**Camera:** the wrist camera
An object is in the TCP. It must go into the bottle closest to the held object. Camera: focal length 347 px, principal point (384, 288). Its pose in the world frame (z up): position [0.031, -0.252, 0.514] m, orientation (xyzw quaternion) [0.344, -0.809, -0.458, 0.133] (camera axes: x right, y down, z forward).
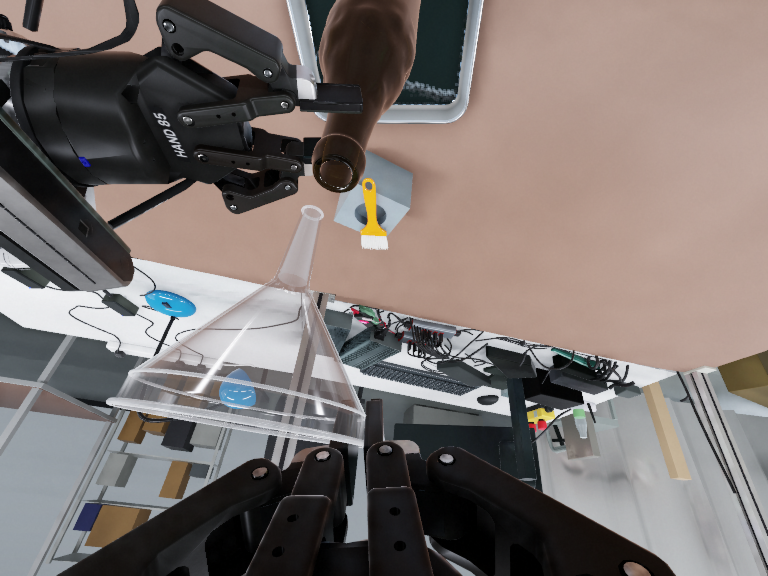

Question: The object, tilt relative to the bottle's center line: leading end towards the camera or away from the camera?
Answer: towards
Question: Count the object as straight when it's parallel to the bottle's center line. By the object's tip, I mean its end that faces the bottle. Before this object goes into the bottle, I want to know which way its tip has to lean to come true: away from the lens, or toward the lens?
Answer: Away from the lens
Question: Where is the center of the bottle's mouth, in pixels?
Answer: (335, 175)
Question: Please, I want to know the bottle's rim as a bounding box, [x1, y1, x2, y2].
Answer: [319, 160, 352, 188]
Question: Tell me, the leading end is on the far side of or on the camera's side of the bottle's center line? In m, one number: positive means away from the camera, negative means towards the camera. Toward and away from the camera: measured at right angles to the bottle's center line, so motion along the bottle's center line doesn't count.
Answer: -0.0003
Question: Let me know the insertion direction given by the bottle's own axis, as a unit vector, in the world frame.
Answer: [0.00, 0.00, -1.00]
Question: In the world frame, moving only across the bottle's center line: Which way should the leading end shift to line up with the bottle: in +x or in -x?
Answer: -x
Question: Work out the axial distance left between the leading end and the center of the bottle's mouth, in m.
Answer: 0.0344 m
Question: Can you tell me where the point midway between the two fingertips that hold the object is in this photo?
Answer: (362, 422)
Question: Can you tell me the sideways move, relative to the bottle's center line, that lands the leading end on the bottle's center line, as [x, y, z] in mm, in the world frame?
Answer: [-6.3, -2.4, 0.0]
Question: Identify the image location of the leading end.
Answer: (312, 211)
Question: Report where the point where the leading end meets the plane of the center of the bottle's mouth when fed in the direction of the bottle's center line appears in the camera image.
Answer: (324, 170)
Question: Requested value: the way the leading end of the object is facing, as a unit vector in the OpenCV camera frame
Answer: [0.15, -0.89, 0.44]
